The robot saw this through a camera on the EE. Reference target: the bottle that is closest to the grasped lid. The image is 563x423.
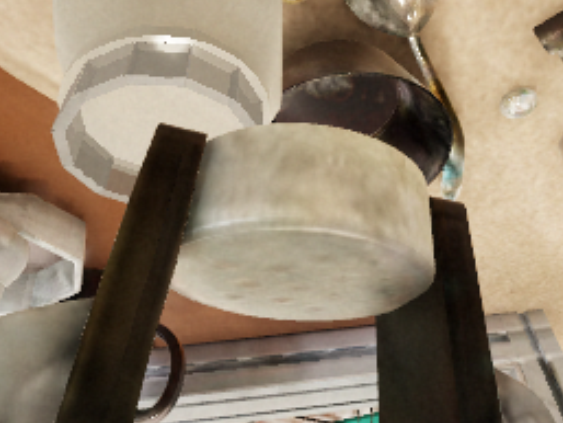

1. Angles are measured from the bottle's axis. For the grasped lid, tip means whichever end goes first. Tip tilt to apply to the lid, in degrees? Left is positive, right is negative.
+7.6°
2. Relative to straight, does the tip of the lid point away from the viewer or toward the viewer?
toward
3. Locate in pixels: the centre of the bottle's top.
(163,151)
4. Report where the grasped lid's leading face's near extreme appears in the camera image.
(320,119)
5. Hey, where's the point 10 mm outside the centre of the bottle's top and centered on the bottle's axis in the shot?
(154,198)
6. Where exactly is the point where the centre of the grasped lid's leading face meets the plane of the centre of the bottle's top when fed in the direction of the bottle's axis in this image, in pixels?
(299,146)
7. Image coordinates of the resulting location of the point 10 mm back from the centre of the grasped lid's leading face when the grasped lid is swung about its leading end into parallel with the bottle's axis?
(308,242)
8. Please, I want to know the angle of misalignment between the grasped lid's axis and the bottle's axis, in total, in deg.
12.6 degrees
